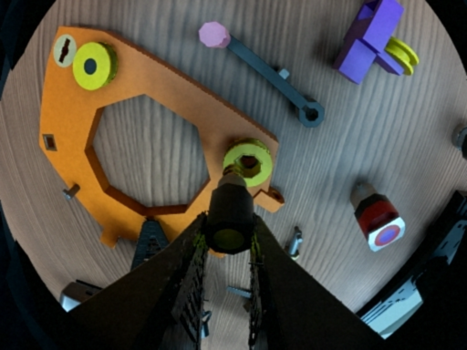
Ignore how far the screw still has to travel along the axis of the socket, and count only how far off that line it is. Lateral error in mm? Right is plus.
-9 mm
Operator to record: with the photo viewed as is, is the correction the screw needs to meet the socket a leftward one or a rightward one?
Rightward
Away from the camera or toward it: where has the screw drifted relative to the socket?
Toward it
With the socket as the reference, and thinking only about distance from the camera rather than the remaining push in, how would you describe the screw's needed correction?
Further from the camera
